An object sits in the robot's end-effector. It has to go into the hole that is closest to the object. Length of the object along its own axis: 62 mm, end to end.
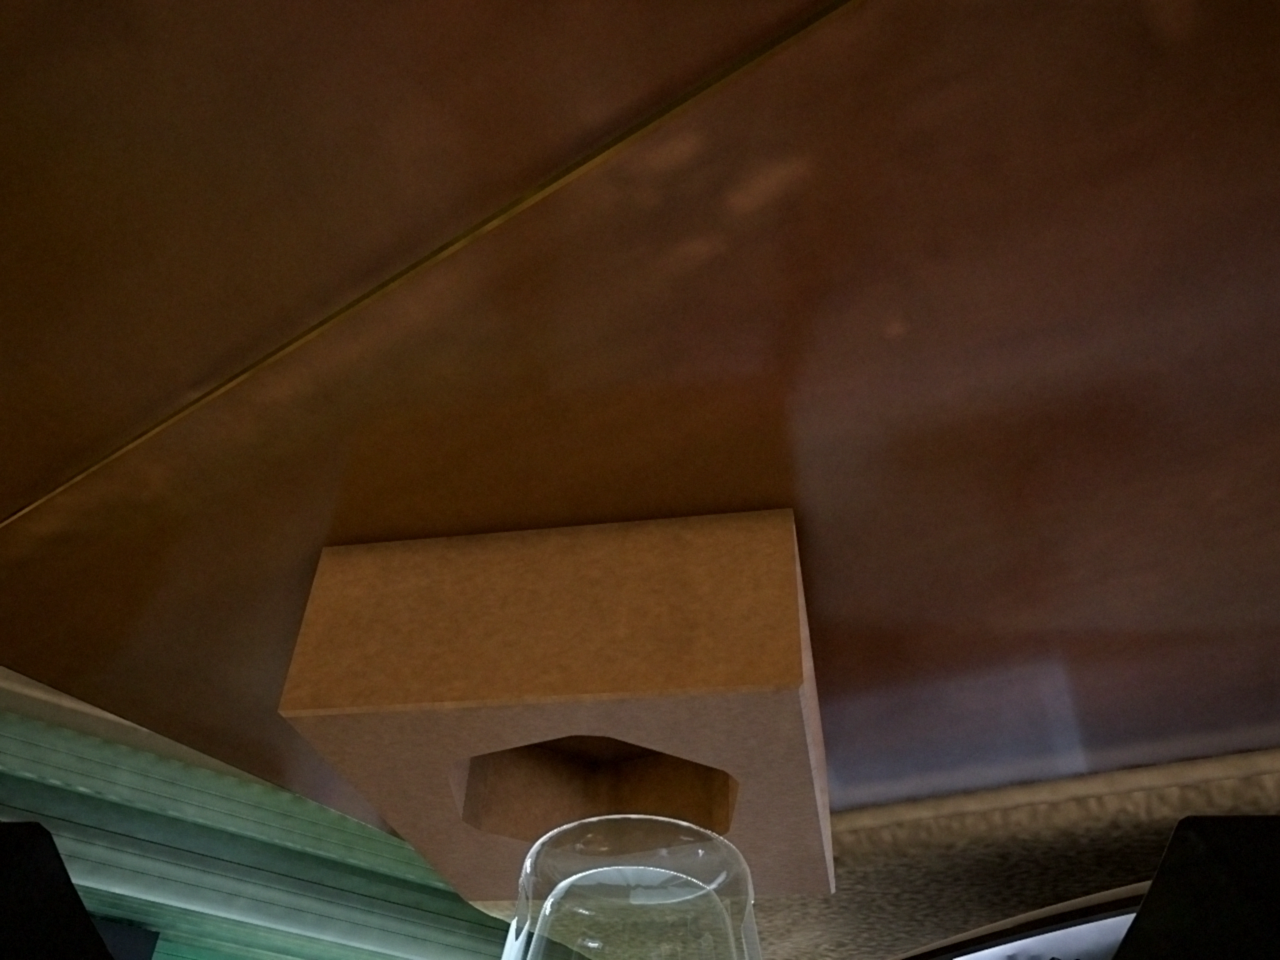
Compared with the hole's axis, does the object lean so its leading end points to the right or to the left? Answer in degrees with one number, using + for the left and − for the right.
0
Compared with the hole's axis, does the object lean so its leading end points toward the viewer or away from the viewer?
Away
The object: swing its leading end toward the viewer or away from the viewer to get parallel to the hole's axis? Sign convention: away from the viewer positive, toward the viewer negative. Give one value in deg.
-6
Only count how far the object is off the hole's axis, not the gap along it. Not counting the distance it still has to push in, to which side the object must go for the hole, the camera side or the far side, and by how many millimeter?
To the camera side, 17.6 mm.
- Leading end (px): (637, 864)
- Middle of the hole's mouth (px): (593, 802)
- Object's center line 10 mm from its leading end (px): (634, 926)
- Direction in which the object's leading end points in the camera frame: [0.04, -0.70, 0.71]
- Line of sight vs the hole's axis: 68 degrees
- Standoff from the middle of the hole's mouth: 2.8 mm
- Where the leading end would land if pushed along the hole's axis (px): (638, 846)
